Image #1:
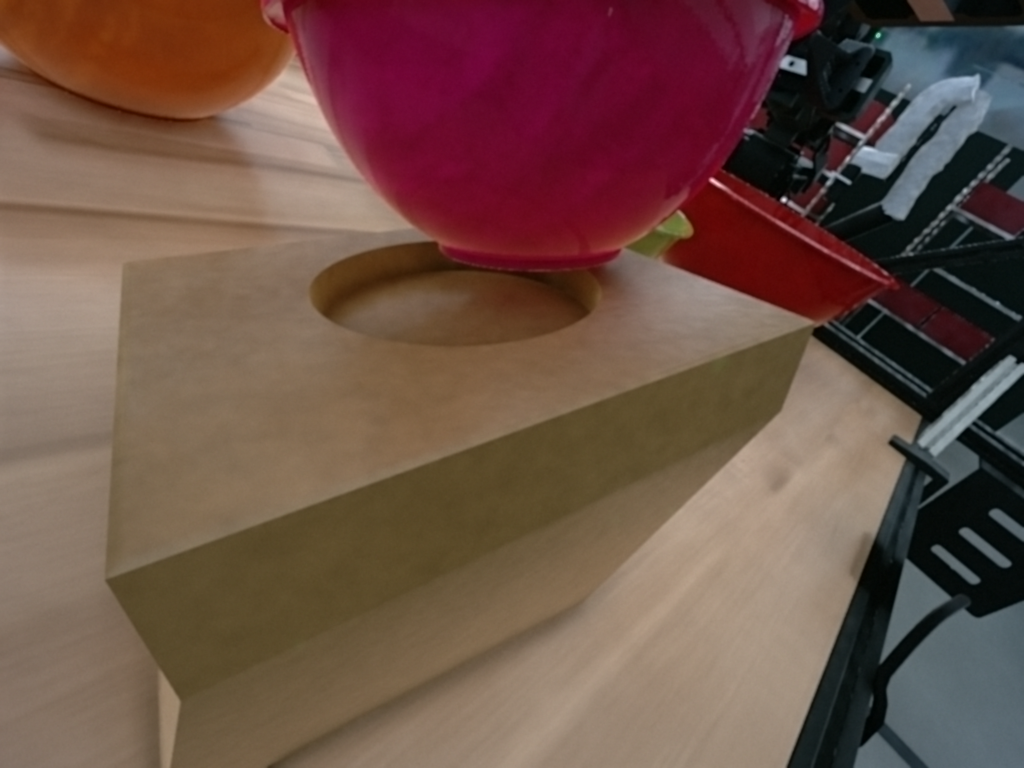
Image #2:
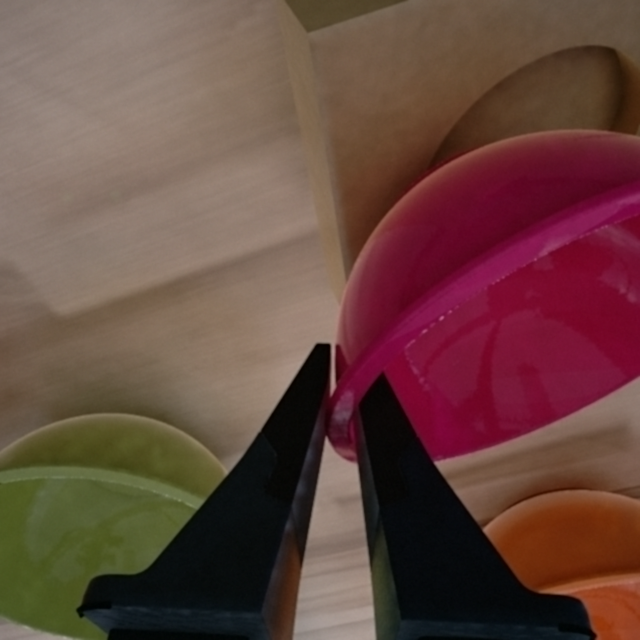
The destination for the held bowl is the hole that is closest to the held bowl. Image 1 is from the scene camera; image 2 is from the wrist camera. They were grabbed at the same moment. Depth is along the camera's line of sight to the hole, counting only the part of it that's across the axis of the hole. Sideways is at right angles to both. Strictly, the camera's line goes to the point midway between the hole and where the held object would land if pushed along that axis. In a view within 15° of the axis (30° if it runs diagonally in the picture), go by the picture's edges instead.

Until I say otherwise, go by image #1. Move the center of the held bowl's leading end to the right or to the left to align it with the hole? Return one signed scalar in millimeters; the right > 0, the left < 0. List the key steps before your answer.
Leading end at (530, 247), hole at (459, 280)
Gap along the axis ≈ 4.0 mm
Pushed straight in, it lands at (529, 261)
Its miss has a component of 69.7 px to the right
Scale that way ≈ 3.72 px/mm
Offset = 69.7 / 3.72 = 18.7 mm
Answer: -18.7

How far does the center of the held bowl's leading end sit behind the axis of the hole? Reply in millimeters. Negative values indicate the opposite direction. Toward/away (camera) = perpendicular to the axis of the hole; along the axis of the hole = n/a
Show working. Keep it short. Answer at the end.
Image #1: leading end at (530, 247), hole at (459, 280)
Image #2: leading end at (459, 214), hole at (530, 167)
Let g be the gap along the axis, d the offset away from image #1's camera, and s the offset to the right in image #1
s ≈ 18.7 mm
In image #1 it looks 9.0 mm out along the axis: 0.94 g + 0.35 d - 0.03 s = 9.0
In image #2 it looks -22.5 mm across the axis (right is positive): -0.92 d - 0.38 s = -22.5
Solving: g = 3.9 mm, d = 16.7 mm
Answer: +16.7

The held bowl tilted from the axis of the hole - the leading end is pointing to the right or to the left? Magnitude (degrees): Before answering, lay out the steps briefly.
Leading end at (530, 247)
50 mm back along its center line: (537, 29)
If it were straight, that would be at (542, 27)
The difference has a component of 4.0 px to the left
At about 4.35 px/mm, that's 4.0 / 4.35 = 0.9 mm
Its tail end leans asin(0.9 / 50) = 1° that way, so its leading end points to the right
Answer: 1° right

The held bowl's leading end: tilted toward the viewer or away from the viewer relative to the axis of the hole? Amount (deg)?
4° toward
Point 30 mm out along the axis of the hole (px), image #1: (456, 150)
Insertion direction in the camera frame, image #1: [-0.04, 0.85, 0.53]
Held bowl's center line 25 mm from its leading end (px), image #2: (501, 279)
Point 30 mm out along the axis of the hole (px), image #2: (592, 234)
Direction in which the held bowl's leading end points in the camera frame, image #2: [-0.32, -0.79, 0.52]
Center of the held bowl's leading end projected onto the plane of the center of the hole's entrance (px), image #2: (453, 206)

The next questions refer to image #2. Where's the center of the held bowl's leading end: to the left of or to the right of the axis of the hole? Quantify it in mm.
23.3 mm left

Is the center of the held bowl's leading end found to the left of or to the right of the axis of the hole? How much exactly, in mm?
23.3 mm left

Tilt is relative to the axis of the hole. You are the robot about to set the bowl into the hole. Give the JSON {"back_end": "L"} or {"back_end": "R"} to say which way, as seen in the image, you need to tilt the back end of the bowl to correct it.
{"back_end": "R"}

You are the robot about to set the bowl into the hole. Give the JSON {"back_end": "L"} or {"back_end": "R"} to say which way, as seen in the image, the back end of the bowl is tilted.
{"back_end": "L"}
